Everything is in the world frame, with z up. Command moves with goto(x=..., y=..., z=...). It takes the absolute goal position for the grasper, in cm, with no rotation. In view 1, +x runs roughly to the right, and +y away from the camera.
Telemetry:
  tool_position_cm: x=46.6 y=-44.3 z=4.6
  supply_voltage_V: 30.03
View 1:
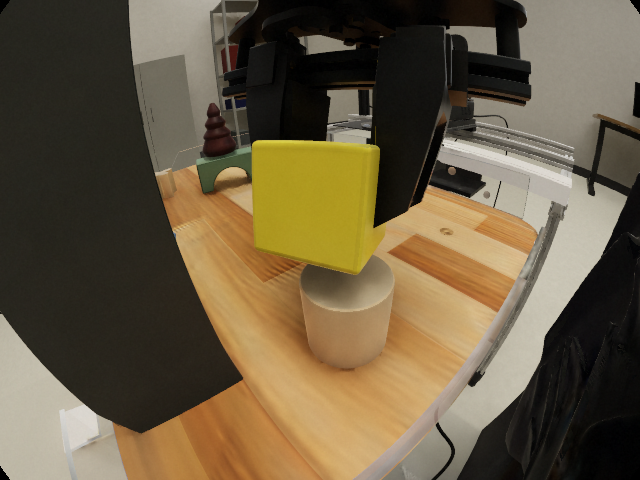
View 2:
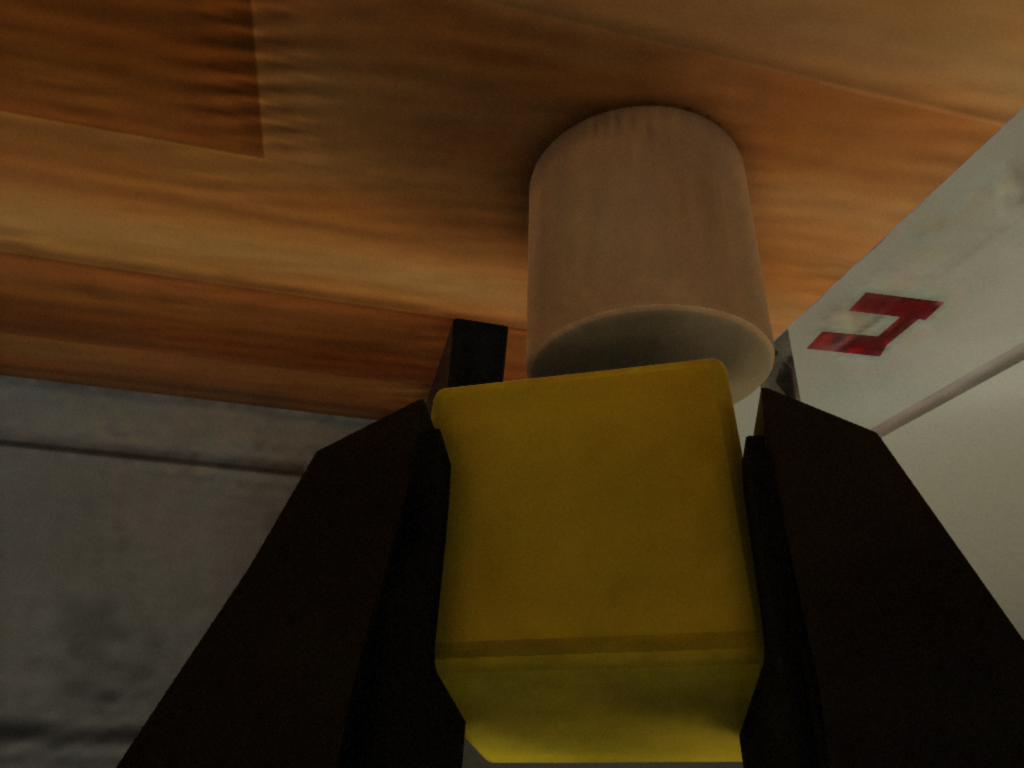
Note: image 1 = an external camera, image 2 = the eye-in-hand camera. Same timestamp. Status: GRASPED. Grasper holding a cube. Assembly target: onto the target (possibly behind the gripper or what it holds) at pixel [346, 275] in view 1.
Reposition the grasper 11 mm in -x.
goto(x=45.5, y=-44.3, z=4.6)
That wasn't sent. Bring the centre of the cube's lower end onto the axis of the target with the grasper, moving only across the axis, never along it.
goto(x=47.2, y=-44.6, z=4.6)
